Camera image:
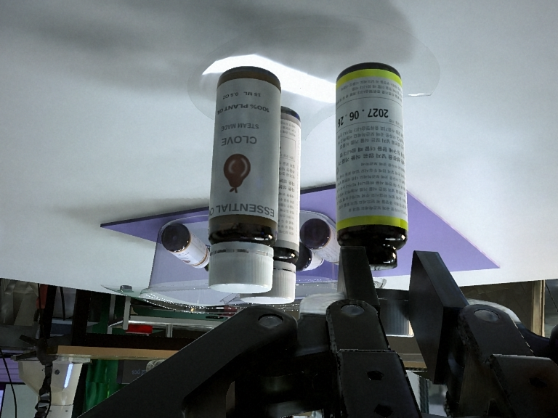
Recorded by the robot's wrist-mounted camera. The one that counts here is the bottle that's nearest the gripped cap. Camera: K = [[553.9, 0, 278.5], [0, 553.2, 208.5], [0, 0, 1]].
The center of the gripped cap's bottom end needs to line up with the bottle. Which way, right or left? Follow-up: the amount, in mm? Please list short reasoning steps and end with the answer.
Leading end at (380, 290), bottle at (372, 266)
Gap along the axis ≈ 8.4 mm
Pushed straight on, it lands at (380, 265)
Its miss has a component of 7.7 px right
Scale that way ≈ 3.11 px/mm
Offset = 7.7 / 3.11 = 2.5 mm
So: Left, 2.5 mm
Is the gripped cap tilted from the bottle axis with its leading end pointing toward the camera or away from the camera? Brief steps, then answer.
If it were straight, the gripped cap would be seen about 82° from end-on
It's seen about 86° from end-on
Its back end leans 86 - 82 = 4° away from the camera, so its leading end points toward the camera
So: Toward
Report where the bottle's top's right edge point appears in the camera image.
(397, 266)
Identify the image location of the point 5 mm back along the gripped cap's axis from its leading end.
(380, 306)
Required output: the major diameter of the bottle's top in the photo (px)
49 px
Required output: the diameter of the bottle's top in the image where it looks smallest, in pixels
9 px
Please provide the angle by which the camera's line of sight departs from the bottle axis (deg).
79 degrees
